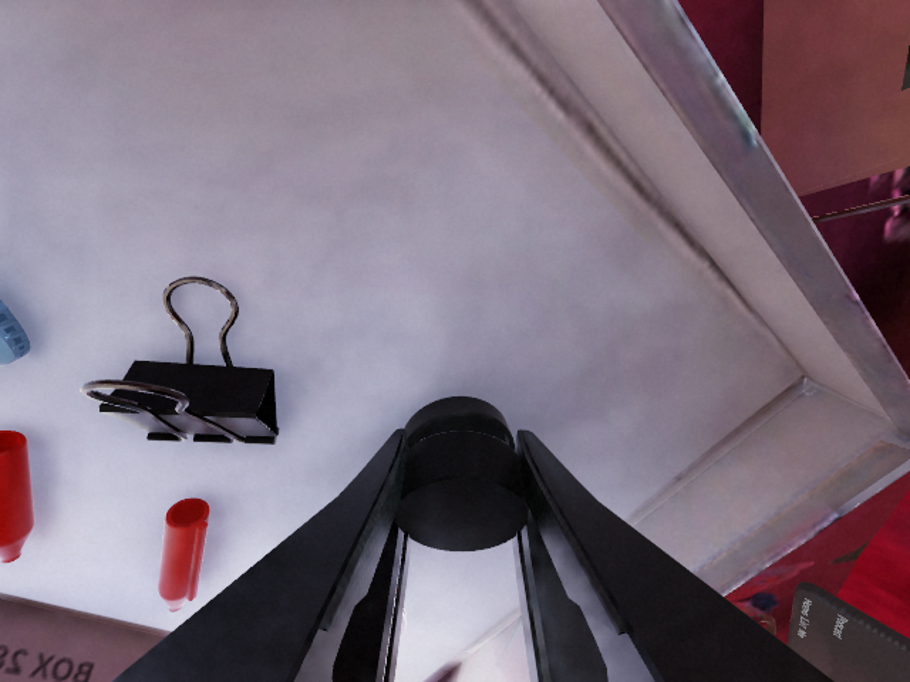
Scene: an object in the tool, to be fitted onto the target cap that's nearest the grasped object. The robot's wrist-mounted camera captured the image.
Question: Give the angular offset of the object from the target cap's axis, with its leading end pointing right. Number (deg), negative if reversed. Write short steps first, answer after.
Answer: Leading end at (461,470)
10 mm back along its center line: (461,506)
If it were straight, that would be at (466,502)
The difference has a component of 6.1 px left
At about 4.22 px/mm, that's 6.1 / 4.22 = 1.4 mm
Its rear end leans asin(1.4 / 10) = 8° that way, so its leading end points right
Final answer: 8
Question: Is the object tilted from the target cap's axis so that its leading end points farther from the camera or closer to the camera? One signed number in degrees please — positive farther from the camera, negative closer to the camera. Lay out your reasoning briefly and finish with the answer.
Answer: Leading end at (461,470)
10 mm back along its center line: (461,506)
If it were straight, that would be at (466,502)
The difference has a component of 4.0 px farther from the camera
At about 2.94 px/mm, that's 4.0 / 2.94 = 1.4 mm
Its rear end leans asin(1.4 / 10) = 8° that way, so its leading end points closer to the camera
Final answer: -8
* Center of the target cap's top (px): (458,459)
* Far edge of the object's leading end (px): (468,504)
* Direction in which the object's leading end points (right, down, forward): [0.00, -0.56, 0.83]
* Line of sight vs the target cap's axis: 44°
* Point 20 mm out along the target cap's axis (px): (470,524)
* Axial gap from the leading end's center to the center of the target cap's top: 3.9 mm
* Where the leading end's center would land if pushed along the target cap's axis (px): (459,460)
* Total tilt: 11°
